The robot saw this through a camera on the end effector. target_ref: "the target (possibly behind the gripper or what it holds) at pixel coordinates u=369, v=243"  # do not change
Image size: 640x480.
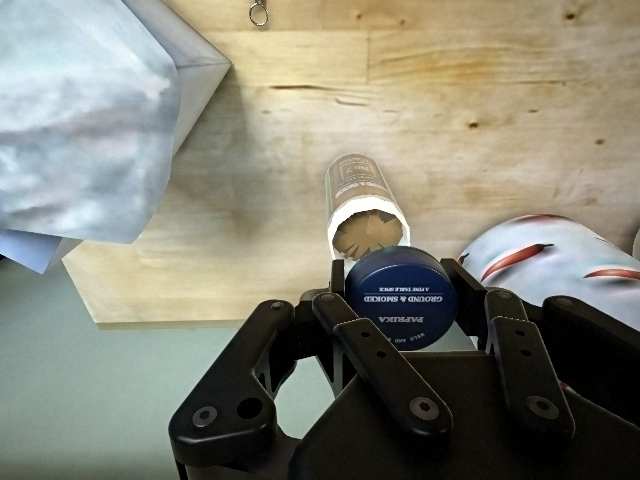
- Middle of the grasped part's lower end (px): (395, 292)
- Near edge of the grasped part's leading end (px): (381, 247)
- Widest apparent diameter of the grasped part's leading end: 106 px
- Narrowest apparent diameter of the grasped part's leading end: 86 px
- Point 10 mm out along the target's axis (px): (372, 253)
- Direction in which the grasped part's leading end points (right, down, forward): [0.03, -0.42, 0.91]
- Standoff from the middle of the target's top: 29.0 mm
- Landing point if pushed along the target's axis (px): (383, 259)
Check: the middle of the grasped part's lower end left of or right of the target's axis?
Right
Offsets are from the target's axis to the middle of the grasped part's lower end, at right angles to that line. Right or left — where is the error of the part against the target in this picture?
Right
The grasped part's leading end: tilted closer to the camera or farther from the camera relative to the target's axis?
Farther
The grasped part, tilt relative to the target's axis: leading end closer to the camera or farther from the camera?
Farther
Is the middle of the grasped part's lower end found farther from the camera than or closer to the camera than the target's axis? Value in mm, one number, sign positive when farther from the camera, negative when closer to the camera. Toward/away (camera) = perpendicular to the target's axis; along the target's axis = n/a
13.1
